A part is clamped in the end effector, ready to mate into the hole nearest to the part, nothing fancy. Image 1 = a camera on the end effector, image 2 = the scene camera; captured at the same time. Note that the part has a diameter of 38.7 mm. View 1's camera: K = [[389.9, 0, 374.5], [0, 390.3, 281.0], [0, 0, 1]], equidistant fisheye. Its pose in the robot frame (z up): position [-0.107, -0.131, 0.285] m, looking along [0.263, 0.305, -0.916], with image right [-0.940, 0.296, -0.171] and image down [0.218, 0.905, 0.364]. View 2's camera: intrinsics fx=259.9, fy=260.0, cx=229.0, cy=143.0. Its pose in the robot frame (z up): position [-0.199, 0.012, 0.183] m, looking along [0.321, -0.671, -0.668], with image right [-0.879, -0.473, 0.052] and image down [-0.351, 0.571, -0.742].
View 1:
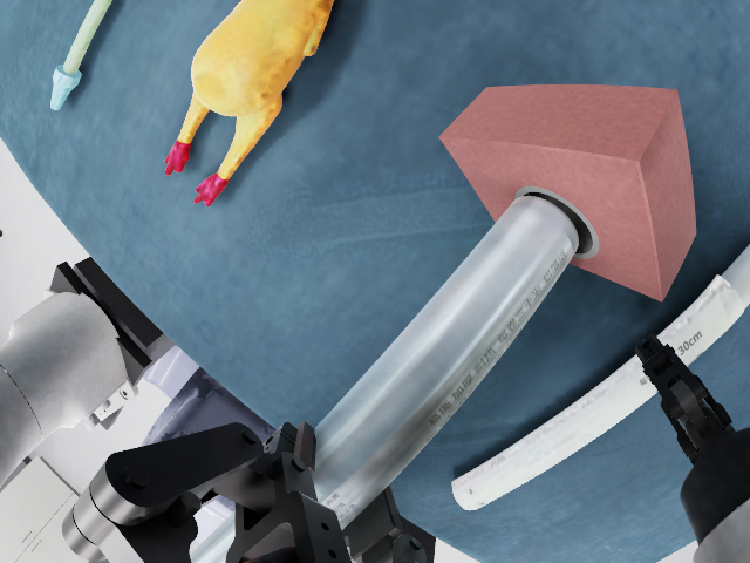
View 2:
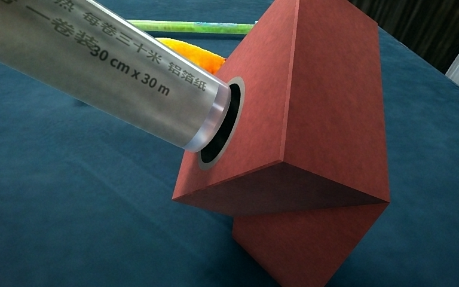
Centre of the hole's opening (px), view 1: (556, 224)
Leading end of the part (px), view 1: (546, 224)
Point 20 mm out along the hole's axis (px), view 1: (533, 254)
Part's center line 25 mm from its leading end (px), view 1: (518, 261)
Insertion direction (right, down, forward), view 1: [0.66, -0.75, 0.06]
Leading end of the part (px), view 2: (211, 119)
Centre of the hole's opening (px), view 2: (218, 122)
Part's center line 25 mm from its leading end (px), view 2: (166, 95)
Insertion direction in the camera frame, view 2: [0.87, 0.33, 0.36]
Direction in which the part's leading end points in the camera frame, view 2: [0.82, 0.43, 0.39]
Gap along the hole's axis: 3.0 mm
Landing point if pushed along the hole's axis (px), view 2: (216, 121)
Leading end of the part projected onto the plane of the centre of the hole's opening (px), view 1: (549, 219)

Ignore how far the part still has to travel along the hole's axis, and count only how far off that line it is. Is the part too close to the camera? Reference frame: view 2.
No.

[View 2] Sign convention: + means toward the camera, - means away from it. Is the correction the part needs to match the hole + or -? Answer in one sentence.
The correction is +.

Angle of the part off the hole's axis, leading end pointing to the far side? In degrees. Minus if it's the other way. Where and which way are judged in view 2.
1

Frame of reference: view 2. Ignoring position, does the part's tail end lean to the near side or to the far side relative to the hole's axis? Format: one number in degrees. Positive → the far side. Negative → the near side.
-1
